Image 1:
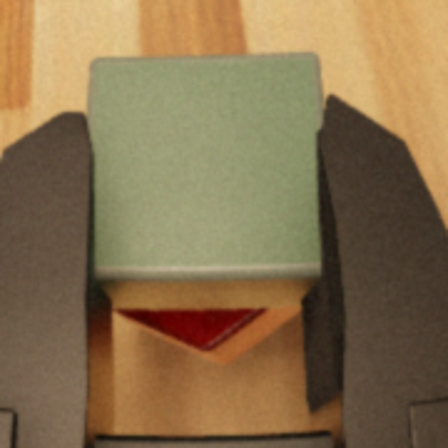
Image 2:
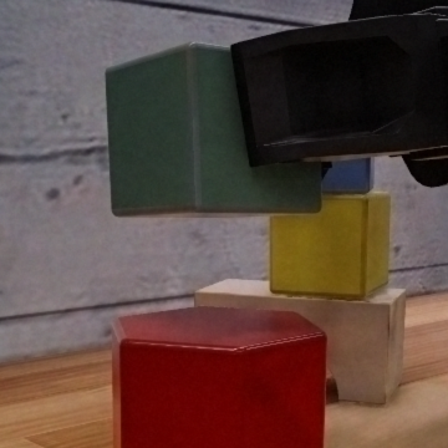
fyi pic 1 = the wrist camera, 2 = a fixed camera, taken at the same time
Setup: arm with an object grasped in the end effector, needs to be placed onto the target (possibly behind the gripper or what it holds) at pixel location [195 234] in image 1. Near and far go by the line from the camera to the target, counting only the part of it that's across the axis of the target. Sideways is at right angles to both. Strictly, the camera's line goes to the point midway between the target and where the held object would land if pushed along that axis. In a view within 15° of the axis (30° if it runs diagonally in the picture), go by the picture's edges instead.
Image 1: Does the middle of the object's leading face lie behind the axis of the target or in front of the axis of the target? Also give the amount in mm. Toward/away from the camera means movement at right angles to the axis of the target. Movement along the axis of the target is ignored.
4.6 mm in front
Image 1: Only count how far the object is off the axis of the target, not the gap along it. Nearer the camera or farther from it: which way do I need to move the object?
Farther from it.
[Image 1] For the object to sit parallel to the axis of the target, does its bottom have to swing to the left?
No
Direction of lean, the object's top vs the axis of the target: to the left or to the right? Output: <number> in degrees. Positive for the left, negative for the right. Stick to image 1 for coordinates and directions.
-4
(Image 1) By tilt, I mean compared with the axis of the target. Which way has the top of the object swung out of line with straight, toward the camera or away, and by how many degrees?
Toward the camera, 4°
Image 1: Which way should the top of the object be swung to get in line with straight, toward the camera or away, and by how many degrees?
Away from the camera, 4°
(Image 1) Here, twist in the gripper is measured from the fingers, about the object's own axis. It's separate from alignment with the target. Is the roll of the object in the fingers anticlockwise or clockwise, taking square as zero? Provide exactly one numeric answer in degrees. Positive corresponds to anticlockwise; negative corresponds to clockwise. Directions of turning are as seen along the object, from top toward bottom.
0
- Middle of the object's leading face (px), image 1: (208, 218)
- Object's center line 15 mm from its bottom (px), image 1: (204, 190)
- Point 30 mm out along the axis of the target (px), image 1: (166, 180)
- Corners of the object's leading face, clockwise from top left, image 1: (115, 132), (299, 128), (309, 307), (108, 309)
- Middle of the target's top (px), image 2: (217, 323)
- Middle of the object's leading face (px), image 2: (215, 215)
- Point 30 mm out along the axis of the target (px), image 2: (217, 161)
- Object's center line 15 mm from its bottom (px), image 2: (213, 134)
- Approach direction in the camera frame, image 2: [-0.02, 0.97, 0.22]
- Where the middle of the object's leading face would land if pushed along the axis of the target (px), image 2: (215, 318)
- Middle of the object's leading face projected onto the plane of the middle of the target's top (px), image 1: (221, 248)
